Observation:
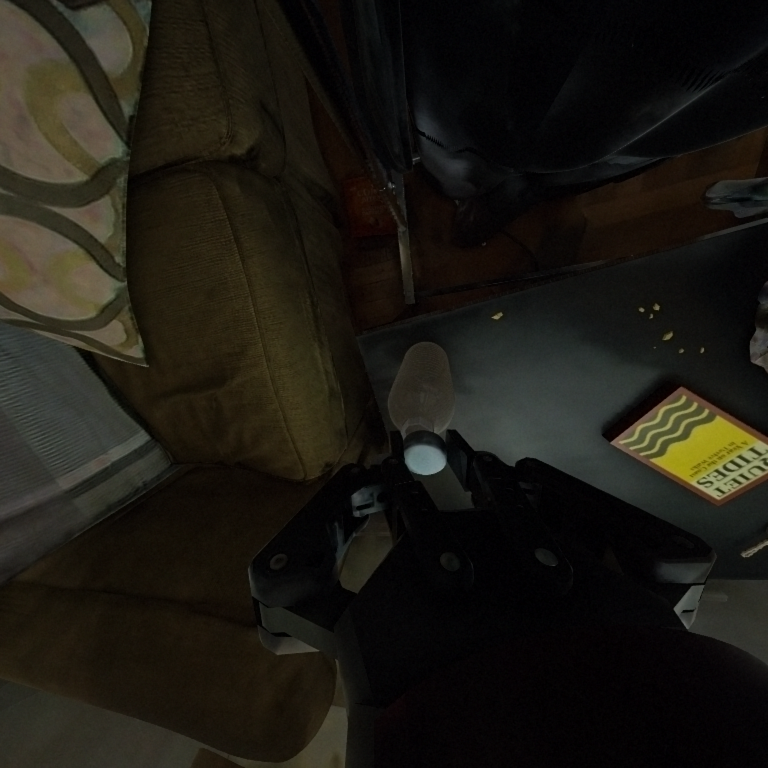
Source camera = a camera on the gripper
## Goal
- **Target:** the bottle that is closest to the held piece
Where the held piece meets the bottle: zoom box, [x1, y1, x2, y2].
[390, 390, 490, 490]
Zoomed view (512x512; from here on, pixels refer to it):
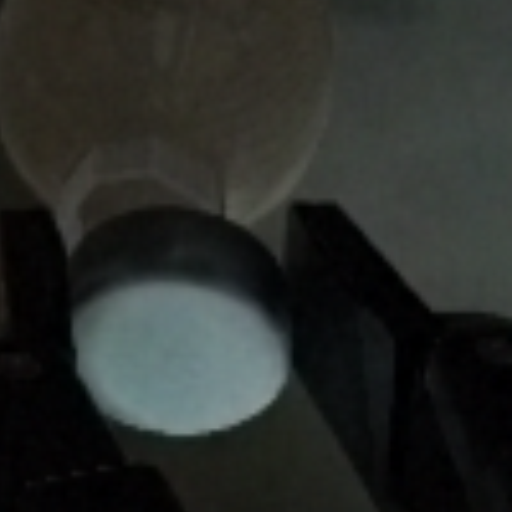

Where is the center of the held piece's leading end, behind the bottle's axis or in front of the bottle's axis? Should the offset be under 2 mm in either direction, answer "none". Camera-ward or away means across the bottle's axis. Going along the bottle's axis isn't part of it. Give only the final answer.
none

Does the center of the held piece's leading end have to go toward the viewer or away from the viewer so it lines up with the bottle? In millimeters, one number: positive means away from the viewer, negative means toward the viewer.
0.6

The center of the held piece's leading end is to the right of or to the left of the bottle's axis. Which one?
right

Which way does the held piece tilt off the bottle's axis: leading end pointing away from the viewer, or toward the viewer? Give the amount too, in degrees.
toward, 9°

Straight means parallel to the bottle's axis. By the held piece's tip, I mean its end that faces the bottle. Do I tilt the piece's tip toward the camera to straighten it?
No.

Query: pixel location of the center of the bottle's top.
[138, 239]

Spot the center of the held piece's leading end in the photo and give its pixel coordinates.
[173, 288]

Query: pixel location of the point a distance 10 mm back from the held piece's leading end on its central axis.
[171, 343]

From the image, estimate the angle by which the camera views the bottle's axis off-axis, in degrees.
34°

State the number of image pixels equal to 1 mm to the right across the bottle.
6.9

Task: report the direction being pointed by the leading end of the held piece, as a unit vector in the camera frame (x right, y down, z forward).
[0.17, -0.51, 0.85]

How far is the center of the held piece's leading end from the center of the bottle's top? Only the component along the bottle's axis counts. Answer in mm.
11.6 mm

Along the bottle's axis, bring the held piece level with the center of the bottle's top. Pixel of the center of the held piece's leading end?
[175, 239]

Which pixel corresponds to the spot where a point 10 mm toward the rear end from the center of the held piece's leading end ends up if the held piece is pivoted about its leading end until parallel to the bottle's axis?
[171, 334]

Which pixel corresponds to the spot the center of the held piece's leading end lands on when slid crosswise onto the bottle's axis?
[133, 287]
